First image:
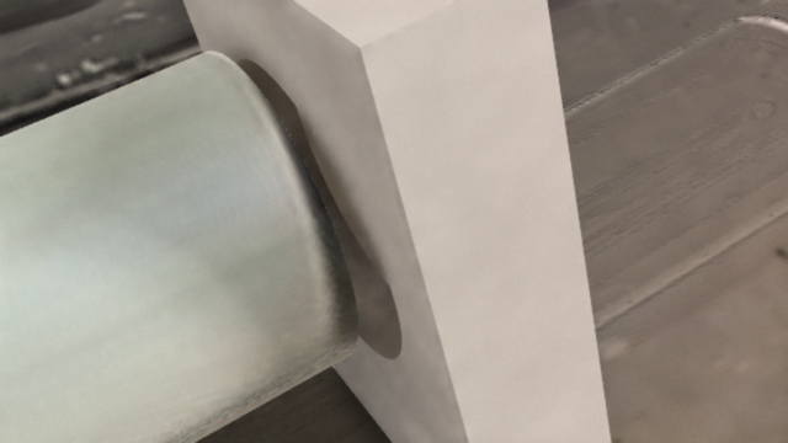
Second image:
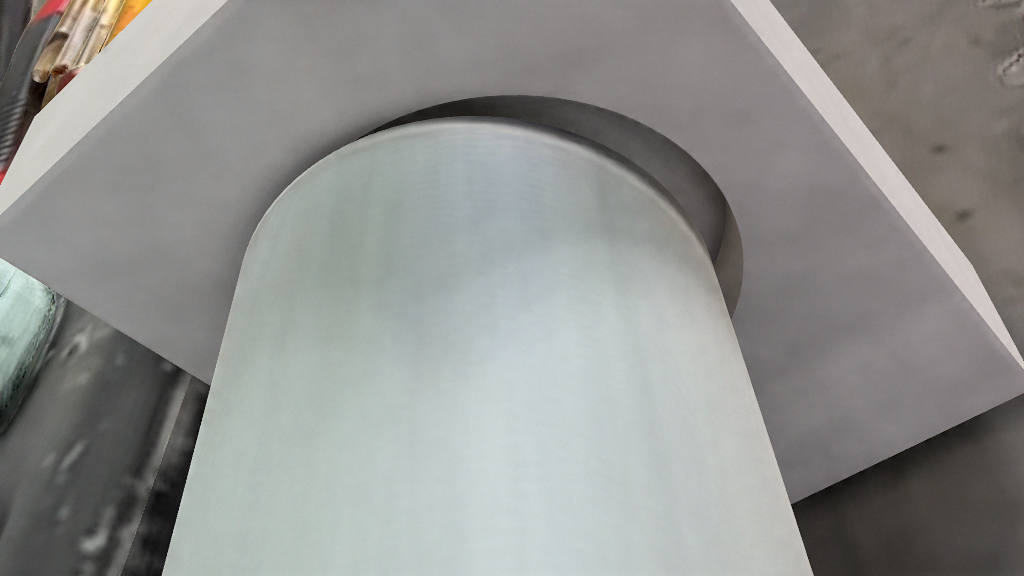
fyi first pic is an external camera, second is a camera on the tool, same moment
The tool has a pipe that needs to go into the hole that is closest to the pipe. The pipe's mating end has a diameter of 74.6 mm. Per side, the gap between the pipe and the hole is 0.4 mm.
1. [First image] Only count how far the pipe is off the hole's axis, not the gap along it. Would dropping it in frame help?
Yes

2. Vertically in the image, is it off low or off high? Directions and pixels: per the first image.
High

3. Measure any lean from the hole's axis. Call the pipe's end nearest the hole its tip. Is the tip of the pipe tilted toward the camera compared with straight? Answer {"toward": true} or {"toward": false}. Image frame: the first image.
{"toward": false}

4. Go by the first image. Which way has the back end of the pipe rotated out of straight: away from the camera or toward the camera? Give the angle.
Toward the camera, 5°

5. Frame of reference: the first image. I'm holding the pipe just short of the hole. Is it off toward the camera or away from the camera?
It's off away from the camera.

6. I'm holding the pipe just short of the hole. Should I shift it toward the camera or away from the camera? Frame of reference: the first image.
I should shift it toward the camera.

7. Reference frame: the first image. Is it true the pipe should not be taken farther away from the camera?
Yes
